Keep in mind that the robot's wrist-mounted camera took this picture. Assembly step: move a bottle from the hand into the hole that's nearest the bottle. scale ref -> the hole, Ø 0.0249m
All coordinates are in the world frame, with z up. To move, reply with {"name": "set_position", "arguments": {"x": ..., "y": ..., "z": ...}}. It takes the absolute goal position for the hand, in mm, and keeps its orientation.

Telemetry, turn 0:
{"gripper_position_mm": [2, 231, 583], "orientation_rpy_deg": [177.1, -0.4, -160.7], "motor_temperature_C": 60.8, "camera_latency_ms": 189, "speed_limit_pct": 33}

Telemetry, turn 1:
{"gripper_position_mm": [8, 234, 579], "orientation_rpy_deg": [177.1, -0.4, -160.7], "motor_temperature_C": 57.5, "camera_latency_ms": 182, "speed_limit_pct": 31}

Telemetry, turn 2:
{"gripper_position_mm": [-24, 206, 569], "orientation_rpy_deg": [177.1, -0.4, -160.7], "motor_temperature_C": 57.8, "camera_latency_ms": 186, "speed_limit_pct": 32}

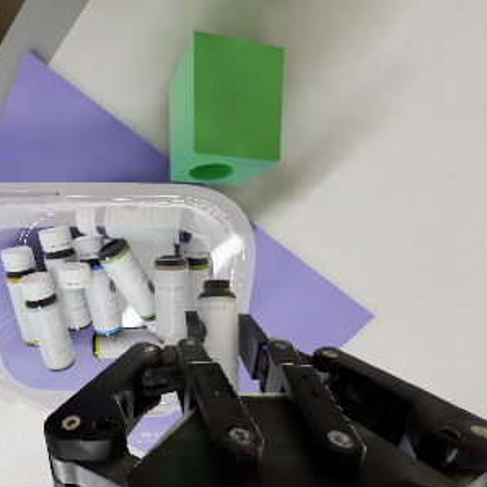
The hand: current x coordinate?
-24
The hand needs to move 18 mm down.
{"name": "set_position", "arguments": {"x": -24, "y": 206, "z": 551}}
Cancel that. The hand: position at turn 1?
[8, 234, 579]
